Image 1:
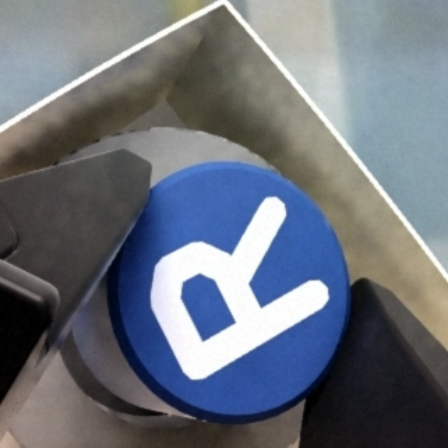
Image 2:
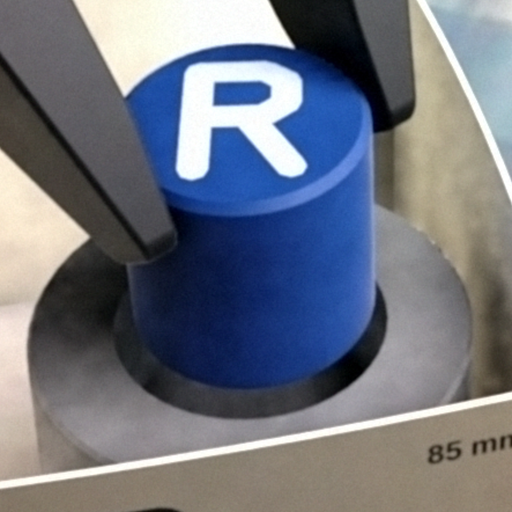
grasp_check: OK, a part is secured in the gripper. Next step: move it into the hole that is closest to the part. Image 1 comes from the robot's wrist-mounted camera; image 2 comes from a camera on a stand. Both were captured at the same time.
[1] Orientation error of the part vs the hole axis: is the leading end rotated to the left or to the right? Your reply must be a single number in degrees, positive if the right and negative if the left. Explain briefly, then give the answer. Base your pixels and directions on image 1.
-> Leading end at (170, 303)
20 mm back along its center line: (211, 293)
If it were straight, that would be at (197, 299)
The difference has a component of 13.7 px to the right
At about 8.39 px/mm, that's 13.7 / 8.39 = 1.6 mm
Its rear end leans asin(1.6 / 20) = 5° that way, so its leading end points to the left
Answer: -5

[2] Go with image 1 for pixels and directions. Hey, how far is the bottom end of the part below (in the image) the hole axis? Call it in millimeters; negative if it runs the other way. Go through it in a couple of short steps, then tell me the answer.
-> Leading end at (170, 303), hole at (168, 307)
Gap along the axis ≈ 2.7 mm
Pushed straight in, it lands at (167, 304)
Its miss has a component of 3.1 px toward the top of the picture
Scale that way ≈ 7.25 px/mm
Offset = 3.1 / 7.25 = 0.4 mm
Answer: -0.4

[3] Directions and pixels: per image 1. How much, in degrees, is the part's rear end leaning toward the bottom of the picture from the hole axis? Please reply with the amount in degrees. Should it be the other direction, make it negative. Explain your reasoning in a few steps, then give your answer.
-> Leading end at (170, 303)
20 mm back along its center line: (211, 293)
If it were straight, that would be at (197, 299)
The difference has a component of 5.3 px toward the top of the picture
At about 8.74 px/mm, that's 5.3 / 8.74 = 0.6 mm
Its rear end leans asin(0.6 / 20) = 2° that way, so its leading end points toward the bottom of the picture
Answer: -2

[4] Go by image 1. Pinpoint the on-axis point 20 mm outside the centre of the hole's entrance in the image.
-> (195, 303)

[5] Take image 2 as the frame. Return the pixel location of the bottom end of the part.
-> (254, 301)

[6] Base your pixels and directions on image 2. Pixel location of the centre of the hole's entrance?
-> (251, 319)

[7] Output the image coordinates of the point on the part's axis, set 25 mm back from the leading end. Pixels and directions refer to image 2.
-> (243, 143)

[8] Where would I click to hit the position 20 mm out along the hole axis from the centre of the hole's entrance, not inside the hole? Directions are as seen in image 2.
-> (244, 185)

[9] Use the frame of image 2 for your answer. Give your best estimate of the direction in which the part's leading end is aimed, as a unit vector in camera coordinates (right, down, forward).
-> [0.01, 0.82, 0.57]

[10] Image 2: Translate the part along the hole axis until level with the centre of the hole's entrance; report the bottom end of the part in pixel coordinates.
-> (255, 319)

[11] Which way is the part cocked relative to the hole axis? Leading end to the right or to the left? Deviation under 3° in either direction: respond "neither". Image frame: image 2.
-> neither

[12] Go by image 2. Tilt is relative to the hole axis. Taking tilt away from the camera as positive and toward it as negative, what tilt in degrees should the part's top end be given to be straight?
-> +5°

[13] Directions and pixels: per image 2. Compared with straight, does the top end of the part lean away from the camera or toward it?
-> toward
